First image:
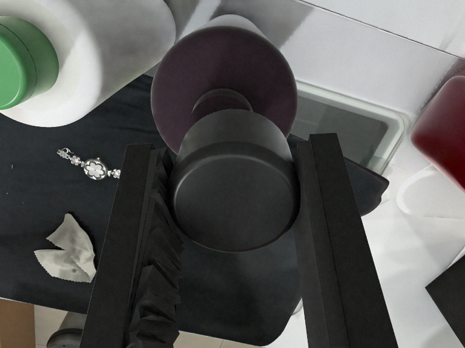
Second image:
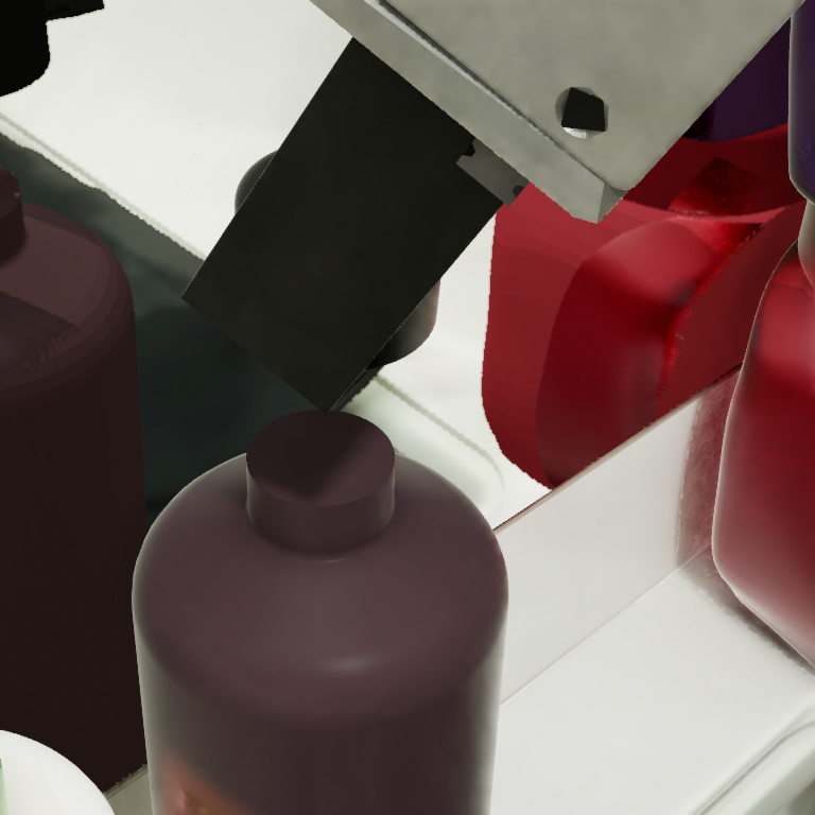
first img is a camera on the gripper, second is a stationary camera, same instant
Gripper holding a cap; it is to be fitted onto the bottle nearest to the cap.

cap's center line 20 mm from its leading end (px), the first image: [233, 200]
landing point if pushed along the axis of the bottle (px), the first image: [235, 128]

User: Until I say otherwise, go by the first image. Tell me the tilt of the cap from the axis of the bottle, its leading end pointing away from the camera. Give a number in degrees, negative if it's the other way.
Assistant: -3

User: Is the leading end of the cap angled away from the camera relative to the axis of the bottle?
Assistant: no

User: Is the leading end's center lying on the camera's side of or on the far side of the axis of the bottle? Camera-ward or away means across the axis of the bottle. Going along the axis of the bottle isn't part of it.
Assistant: camera's side

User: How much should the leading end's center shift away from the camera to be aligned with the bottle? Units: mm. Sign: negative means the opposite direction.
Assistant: 0.7
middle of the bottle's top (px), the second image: [320, 455]
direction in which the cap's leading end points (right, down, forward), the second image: [-0.08, 0.75, 0.65]
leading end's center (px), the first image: [234, 161]
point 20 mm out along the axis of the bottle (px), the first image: [219, 150]
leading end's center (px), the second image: [335, 307]

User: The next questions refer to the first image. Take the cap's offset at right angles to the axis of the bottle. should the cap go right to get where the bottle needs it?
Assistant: no

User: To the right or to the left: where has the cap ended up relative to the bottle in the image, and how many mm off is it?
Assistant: To the right, 5.1 mm
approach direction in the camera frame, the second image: [-0.03, 0.77, 0.63]
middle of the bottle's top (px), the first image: [221, 128]
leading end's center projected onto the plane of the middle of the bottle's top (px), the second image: [333, 438]
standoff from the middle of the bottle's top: 28.8 mm
